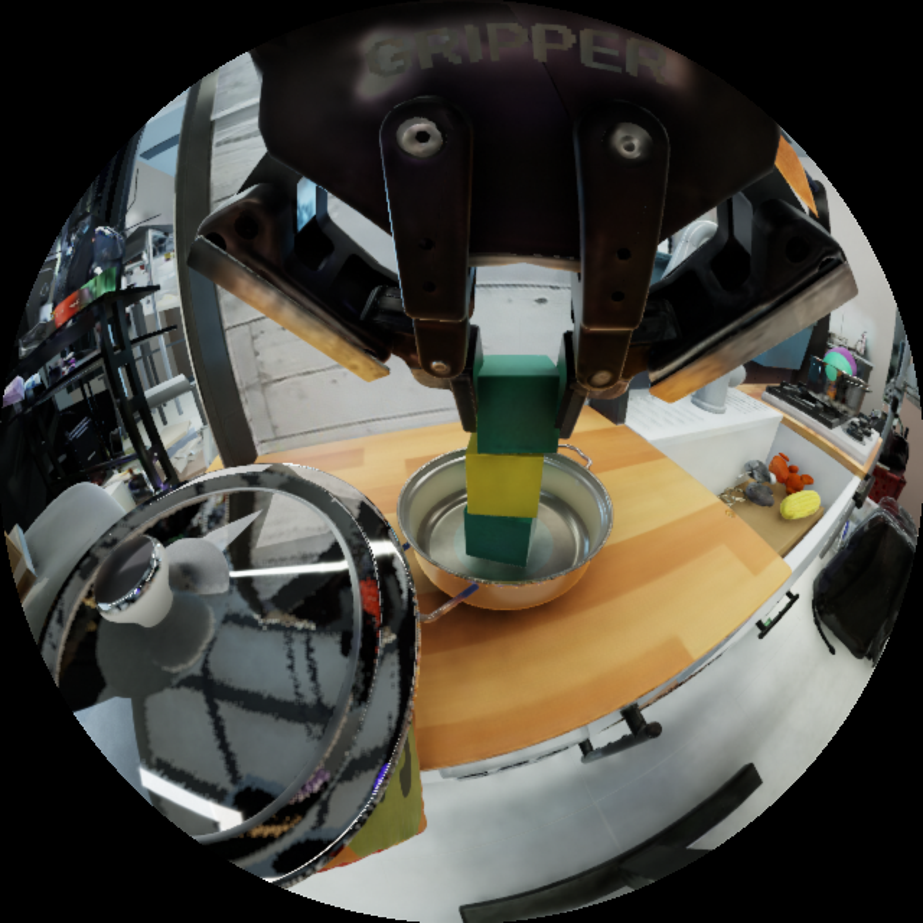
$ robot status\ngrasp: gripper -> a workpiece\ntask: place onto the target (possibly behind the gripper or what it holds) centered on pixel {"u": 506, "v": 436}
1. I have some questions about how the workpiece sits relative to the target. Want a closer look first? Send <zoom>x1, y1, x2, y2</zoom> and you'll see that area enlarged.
<zoom>430, 320, 620, 510</zoom>
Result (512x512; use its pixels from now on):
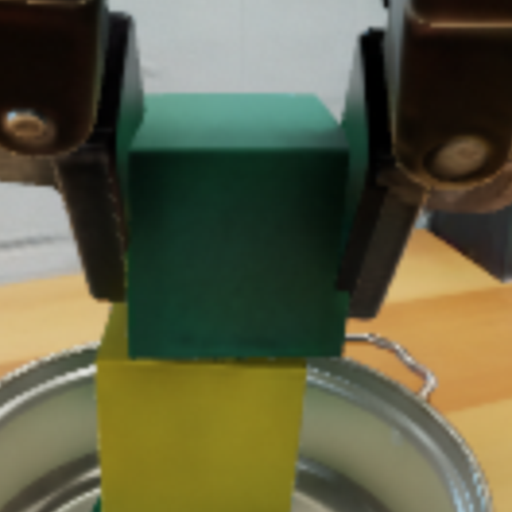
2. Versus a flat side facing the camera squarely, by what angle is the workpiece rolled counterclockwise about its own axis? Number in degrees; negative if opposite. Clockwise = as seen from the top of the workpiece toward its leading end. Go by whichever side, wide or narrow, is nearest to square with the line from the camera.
+6
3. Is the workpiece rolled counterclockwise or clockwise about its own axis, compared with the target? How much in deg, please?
6° counterclockwise
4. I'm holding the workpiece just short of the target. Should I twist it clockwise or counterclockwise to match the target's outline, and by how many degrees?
Clockwise, 6 degrees.
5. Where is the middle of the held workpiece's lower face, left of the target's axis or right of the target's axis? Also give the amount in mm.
3 mm right
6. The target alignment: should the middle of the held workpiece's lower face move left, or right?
Left
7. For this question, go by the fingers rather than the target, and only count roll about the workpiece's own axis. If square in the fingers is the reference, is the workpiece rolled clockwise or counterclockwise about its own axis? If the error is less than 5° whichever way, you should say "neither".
Counterclockwise
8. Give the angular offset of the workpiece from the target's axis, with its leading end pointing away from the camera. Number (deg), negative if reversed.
+1
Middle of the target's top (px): [205, 314]
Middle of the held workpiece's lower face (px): [227, 309]
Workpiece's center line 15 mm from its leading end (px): [230, 214]
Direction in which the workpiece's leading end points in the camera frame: [0.05, 0.84, 0.54]
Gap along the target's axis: 1 mm
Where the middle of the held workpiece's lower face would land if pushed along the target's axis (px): [227, 316]
